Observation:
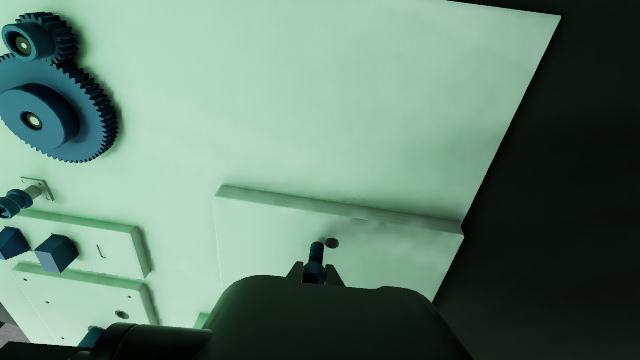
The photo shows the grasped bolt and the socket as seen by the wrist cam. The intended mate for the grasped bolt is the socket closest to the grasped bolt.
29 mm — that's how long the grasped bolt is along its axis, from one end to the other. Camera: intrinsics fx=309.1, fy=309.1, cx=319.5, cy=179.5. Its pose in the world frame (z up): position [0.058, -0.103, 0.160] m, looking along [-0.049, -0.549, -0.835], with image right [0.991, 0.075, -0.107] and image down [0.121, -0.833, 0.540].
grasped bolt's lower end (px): [317, 245]
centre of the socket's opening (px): [331, 243]
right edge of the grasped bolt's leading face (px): [324, 246]
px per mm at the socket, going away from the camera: 1.2
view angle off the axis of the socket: 45°
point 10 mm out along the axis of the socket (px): [330, 255]
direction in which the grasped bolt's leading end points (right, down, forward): [0.09, -0.48, 0.87]
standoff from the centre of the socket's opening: 4.0 mm
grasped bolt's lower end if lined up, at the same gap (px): [331, 248]
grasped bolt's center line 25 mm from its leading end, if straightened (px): [312, 278]
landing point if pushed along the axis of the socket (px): [318, 241]

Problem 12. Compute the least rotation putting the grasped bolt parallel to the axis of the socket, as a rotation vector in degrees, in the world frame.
[4, -1, 0]

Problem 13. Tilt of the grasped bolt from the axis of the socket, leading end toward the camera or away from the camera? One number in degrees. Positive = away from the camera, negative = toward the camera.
4

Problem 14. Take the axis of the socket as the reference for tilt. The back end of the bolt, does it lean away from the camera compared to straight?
No

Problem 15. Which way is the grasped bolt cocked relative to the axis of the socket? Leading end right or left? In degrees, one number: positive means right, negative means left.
-1

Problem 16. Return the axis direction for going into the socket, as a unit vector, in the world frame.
[0.00, 0.00, -1.00]
